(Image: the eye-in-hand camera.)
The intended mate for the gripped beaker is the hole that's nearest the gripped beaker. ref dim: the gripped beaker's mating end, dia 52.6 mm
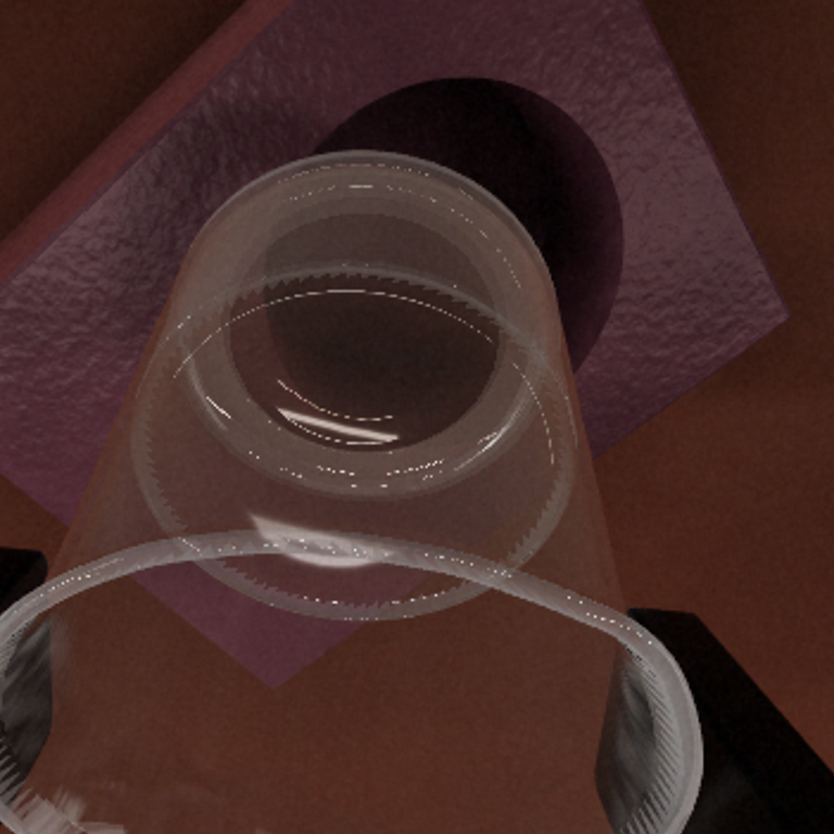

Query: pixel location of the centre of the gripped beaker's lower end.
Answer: [363, 338]
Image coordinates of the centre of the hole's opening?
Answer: [447, 283]
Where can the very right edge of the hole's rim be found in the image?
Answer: [620, 275]
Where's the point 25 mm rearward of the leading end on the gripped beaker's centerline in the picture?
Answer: [353, 447]
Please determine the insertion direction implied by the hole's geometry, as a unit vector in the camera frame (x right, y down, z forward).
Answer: [-0.15, -0.55, 0.82]
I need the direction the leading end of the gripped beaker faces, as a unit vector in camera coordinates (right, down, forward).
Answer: [0.07, -0.69, 0.72]
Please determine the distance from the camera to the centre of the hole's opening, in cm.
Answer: 13.5 cm
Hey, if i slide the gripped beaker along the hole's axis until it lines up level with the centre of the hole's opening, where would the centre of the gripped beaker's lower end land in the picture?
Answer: [353, 319]
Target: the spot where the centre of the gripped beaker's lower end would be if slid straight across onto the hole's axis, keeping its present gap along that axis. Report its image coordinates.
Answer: [462, 301]
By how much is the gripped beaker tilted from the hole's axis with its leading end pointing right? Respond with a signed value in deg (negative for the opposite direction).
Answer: +13
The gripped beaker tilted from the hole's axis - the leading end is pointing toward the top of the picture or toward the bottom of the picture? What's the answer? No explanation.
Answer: Up
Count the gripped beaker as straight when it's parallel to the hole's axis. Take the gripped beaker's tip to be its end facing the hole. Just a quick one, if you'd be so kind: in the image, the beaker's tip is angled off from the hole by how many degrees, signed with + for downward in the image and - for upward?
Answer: -10°
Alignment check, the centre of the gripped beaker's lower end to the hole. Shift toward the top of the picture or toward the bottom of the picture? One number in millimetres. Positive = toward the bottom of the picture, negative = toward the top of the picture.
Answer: -5
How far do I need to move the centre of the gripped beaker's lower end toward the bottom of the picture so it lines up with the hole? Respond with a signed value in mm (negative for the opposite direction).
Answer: -5
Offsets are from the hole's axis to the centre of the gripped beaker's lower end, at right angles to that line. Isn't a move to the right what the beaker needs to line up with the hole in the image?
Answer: Yes
